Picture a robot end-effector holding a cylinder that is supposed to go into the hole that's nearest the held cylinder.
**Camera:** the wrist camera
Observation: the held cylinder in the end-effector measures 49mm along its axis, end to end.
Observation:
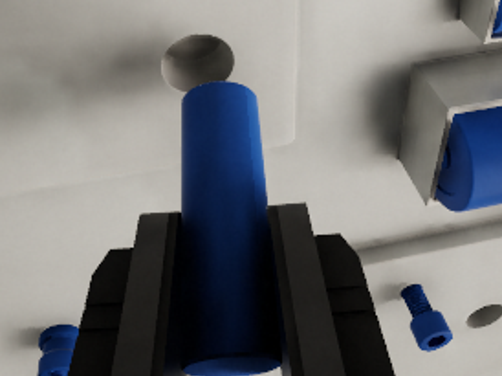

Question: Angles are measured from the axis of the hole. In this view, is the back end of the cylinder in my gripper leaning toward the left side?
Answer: Yes

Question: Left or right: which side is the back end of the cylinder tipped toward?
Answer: Left

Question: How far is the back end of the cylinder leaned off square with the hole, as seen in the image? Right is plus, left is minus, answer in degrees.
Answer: -9°

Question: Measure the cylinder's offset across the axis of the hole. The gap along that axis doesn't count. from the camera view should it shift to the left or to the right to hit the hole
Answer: to the left

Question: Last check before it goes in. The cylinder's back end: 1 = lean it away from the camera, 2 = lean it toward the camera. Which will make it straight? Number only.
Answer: 2

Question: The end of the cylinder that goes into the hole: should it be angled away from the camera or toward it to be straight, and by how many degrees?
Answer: Away from the camera, 14°
